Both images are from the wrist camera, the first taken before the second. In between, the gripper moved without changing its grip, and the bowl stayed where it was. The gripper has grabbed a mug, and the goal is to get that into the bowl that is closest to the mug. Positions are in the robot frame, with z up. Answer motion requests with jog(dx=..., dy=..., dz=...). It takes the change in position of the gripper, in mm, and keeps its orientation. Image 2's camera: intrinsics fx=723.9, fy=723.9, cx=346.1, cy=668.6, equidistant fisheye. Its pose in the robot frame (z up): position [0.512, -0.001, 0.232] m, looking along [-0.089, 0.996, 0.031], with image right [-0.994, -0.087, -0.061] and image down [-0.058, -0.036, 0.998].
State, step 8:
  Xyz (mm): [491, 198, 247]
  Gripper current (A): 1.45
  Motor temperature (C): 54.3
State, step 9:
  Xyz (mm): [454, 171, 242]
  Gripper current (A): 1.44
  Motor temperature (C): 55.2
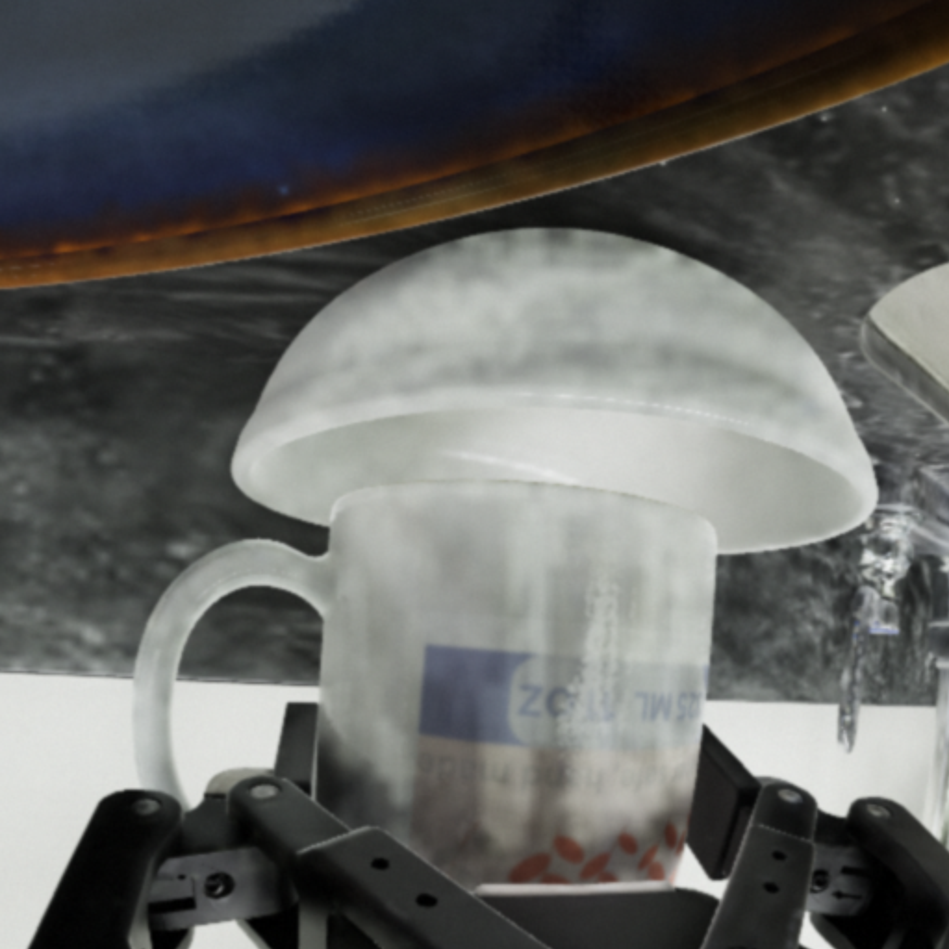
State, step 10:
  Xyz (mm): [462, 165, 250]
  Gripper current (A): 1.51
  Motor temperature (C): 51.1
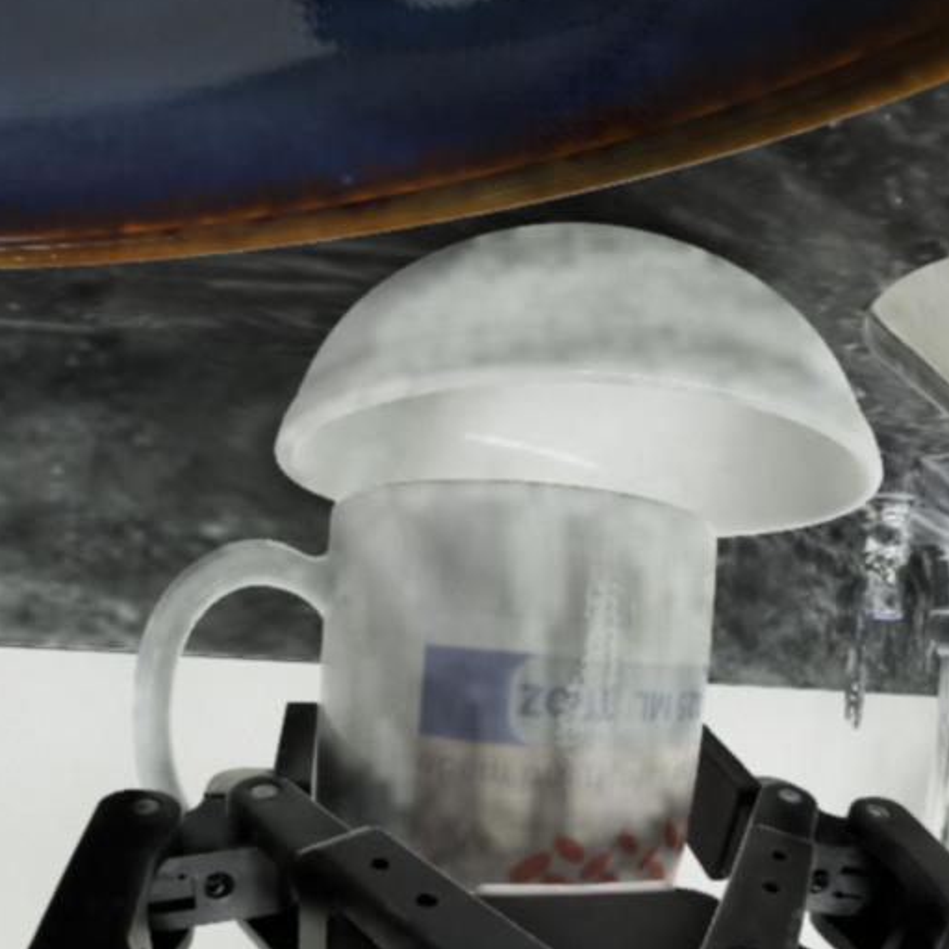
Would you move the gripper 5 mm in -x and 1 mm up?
jog(dx=-5, dy=0, dz=1)

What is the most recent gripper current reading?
1.51 A
